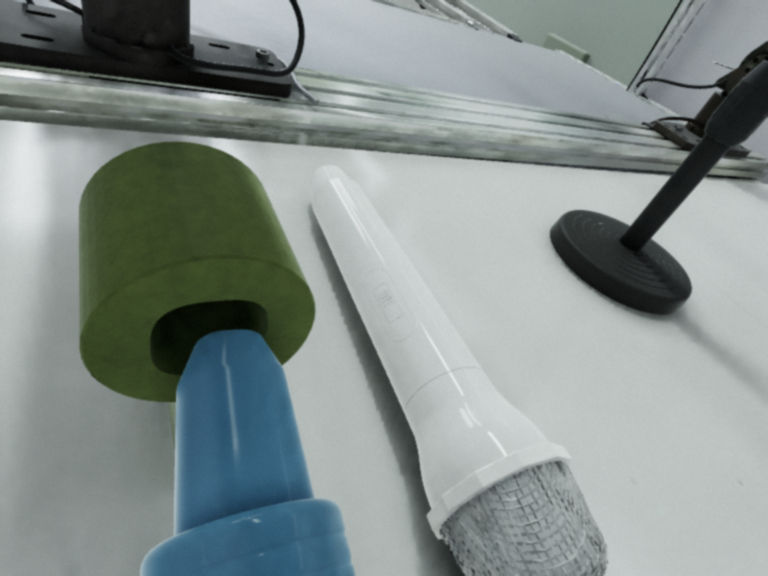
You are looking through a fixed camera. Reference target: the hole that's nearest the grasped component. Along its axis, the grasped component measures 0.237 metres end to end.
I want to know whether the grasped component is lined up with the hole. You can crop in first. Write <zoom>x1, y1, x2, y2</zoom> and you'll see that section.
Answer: <zoom>80, 206, 450, 576</zoom>
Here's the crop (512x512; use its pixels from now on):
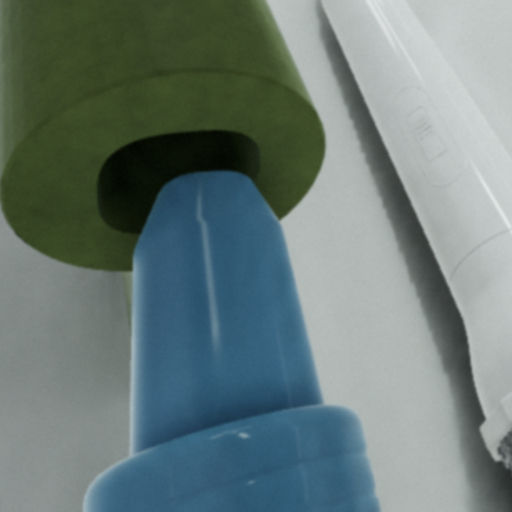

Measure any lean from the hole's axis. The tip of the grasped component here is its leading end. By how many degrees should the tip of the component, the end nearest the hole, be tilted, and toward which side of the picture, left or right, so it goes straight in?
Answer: 7° to the left

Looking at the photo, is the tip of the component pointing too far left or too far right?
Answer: It's pointing too far right.

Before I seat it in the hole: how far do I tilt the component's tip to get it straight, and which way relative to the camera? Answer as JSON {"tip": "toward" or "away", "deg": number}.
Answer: {"tip": "away", "deg": 8}

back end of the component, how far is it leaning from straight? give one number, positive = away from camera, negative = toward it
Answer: +8°

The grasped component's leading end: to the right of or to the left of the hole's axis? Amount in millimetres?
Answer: Right, 2.6 mm

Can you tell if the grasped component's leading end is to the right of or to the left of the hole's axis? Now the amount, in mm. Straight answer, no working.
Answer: Right, 2.6 mm
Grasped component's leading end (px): (204, 197)
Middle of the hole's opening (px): (182, 184)
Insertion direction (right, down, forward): [-0.42, -0.70, 0.59]
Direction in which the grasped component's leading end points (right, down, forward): [-0.28, -0.81, 0.52]
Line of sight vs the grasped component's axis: 62°
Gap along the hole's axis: 3.3 mm
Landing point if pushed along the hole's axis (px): (200, 181)
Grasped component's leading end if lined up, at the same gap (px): (186, 200)
